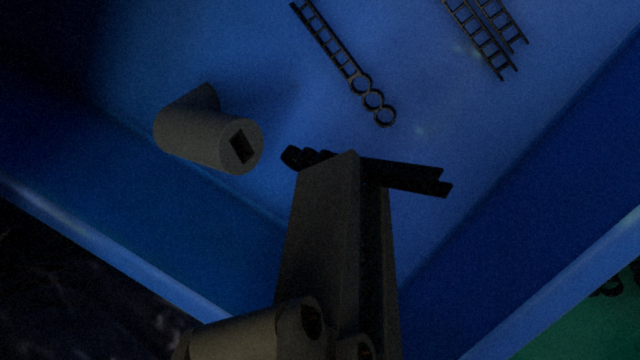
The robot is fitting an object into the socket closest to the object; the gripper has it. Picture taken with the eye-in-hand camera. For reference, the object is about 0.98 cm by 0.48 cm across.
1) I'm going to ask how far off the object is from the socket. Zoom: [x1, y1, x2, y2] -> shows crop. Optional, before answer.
[190, 90, 330, 230]
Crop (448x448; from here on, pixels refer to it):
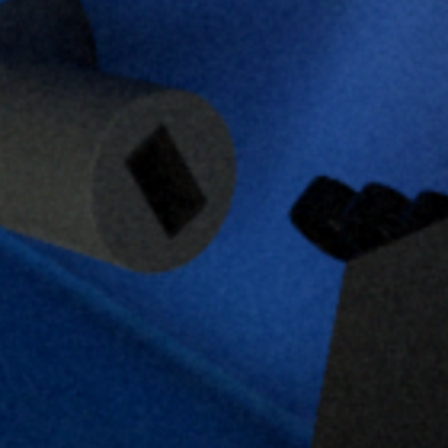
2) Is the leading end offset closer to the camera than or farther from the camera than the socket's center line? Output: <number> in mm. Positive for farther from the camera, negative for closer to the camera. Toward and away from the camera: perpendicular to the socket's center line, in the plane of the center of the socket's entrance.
4.4
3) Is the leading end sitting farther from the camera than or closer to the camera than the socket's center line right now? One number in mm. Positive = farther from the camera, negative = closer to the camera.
4.4
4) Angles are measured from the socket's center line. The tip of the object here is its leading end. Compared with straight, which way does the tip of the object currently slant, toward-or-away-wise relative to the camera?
Away from the camera
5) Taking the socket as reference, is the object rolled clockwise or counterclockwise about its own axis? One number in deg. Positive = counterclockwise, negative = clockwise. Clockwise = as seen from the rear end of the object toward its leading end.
9
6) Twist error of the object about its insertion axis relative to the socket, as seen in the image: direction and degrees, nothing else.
counterclockwise 9°
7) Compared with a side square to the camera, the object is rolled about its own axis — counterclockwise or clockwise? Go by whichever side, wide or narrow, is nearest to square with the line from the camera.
clockwise
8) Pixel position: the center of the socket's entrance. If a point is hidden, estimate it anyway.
(166,182)
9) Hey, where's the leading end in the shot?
(310,215)
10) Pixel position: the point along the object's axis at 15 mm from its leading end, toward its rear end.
(393,229)
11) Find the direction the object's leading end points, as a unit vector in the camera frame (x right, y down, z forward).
[-0.65, -0.13, 0.75]
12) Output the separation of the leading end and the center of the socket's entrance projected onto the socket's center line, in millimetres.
20.2 mm
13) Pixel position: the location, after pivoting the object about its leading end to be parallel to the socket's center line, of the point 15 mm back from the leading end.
(407,242)
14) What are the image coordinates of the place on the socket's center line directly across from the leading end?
(282,214)
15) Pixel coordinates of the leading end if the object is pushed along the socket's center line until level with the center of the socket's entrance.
(194,184)
